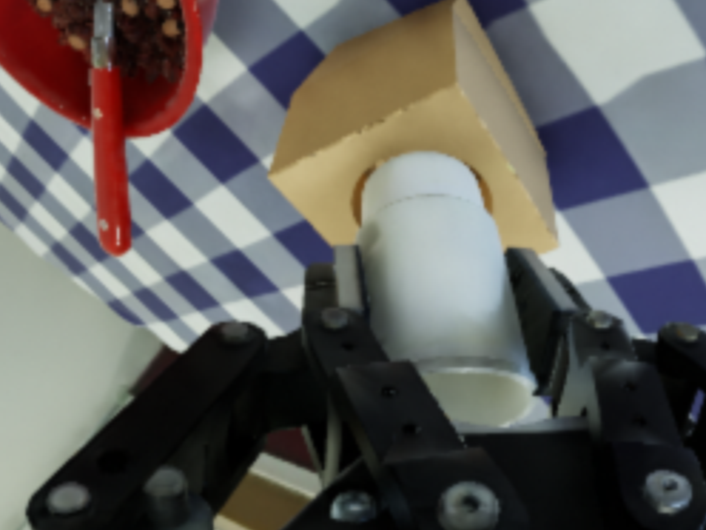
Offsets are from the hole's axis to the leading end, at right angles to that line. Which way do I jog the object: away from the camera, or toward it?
away

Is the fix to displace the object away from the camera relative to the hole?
Yes

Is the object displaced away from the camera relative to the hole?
No

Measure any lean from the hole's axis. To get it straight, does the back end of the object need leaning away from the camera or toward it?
Toward the camera

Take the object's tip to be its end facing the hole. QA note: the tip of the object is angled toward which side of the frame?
Left

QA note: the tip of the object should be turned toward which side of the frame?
Right
